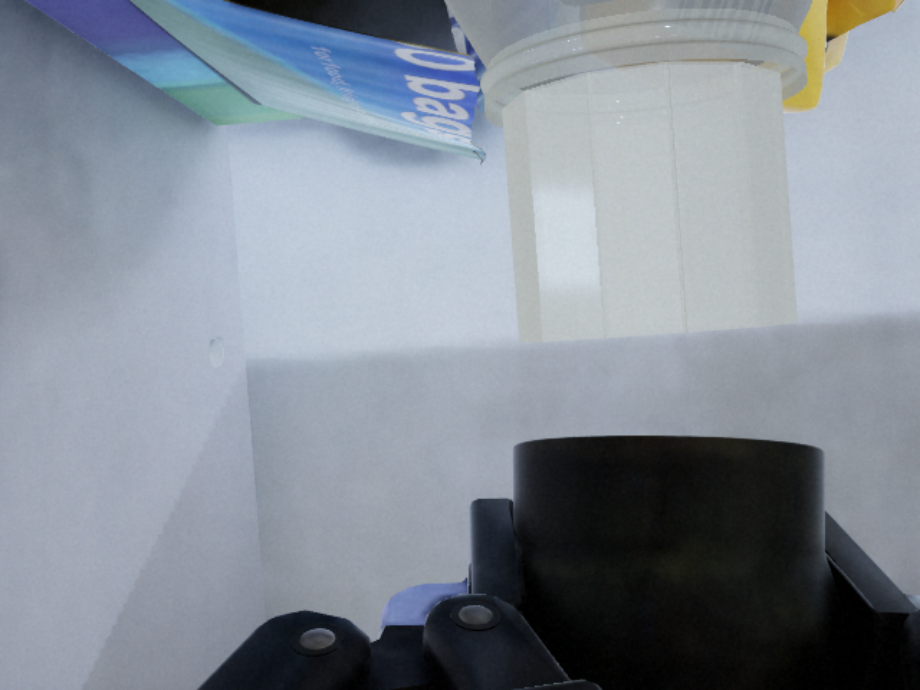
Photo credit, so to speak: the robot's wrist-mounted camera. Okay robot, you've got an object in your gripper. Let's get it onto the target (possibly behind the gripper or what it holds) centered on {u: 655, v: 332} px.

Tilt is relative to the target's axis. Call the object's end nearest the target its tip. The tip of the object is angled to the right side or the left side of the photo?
It is angled to the right side.
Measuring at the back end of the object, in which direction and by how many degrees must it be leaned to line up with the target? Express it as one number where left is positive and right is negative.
-3.2°
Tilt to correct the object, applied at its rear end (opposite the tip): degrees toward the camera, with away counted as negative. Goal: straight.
-12.2°
